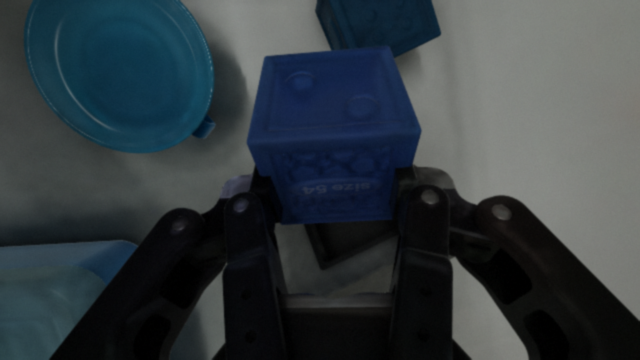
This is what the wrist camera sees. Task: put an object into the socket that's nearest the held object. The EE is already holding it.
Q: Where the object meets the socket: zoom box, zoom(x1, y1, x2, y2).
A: zoom(190, 0, 500, 310)
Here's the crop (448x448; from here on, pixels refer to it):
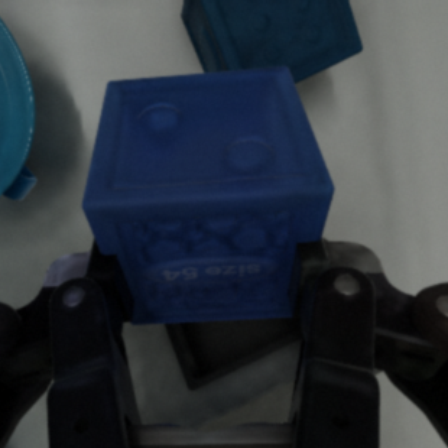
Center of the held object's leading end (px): [209, 256]
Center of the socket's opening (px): [233, 287]
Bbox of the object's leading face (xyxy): [129, 199, 300, 328]
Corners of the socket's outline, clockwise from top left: [151, 271], [264, 213], [339, 309], [195, 382]
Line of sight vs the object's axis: 39 degrees
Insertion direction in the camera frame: [0.32, 0.59, 0.74]
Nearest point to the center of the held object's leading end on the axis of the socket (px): [222, 259]

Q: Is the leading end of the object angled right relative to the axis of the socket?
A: No

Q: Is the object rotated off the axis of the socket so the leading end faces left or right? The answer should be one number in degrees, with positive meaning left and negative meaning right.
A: 13

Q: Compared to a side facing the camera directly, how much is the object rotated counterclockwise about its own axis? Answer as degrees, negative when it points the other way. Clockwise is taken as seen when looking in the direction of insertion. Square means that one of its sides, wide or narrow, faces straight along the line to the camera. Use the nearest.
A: 1

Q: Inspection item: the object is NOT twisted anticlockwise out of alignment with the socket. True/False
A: True

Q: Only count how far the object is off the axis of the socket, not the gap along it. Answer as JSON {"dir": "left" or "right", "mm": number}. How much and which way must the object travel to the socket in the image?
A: {"dir": "right", "mm": 3.7}

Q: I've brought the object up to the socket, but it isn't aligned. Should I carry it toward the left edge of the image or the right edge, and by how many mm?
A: The right edge, 3.7 mm

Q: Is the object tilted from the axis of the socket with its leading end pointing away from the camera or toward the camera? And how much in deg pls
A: 4 degrees away

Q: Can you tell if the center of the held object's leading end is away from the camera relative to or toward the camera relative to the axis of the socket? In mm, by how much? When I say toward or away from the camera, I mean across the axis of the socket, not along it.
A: 3.7 mm away

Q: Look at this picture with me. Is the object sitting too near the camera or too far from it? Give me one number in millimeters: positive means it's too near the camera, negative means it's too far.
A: -3.7 mm
